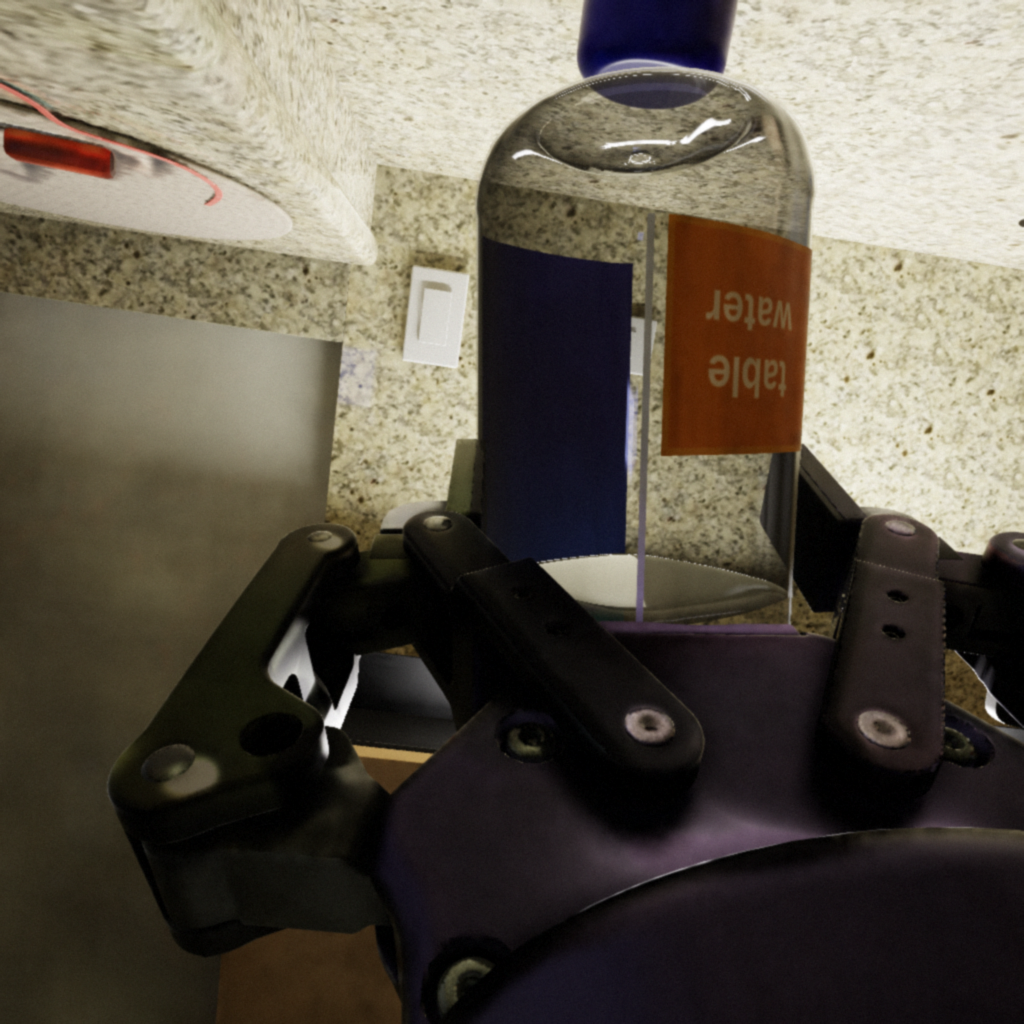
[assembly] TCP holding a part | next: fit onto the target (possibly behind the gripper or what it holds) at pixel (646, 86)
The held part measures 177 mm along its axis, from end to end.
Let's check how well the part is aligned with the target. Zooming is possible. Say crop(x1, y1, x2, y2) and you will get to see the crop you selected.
crop(370, 10, 950, 590)
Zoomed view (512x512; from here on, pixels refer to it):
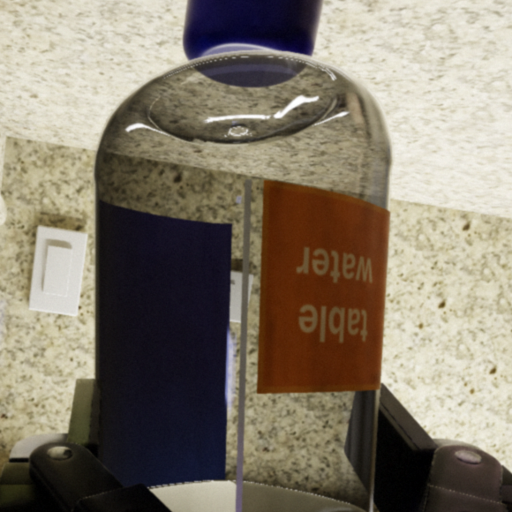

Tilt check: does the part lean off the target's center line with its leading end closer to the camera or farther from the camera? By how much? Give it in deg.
Farther, 1 deg

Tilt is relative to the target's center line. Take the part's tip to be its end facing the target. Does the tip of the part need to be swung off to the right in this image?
Yes.

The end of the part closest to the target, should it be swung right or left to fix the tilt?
It should be swung right.

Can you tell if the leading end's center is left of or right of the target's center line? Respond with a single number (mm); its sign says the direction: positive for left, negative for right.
-0.4

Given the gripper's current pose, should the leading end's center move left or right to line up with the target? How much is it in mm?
Left, 0.4 mm

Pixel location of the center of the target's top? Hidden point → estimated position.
x=243, y=67

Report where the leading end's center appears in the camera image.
x=239, y=103

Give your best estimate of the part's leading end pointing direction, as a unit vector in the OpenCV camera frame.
[0.01, -0.99, -0.13]

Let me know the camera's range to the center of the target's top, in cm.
17.2 cm

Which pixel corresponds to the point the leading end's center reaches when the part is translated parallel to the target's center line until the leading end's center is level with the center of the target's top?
x=245, y=67

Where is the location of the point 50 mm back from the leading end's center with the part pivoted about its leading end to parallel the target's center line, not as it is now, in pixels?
x=205, y=316
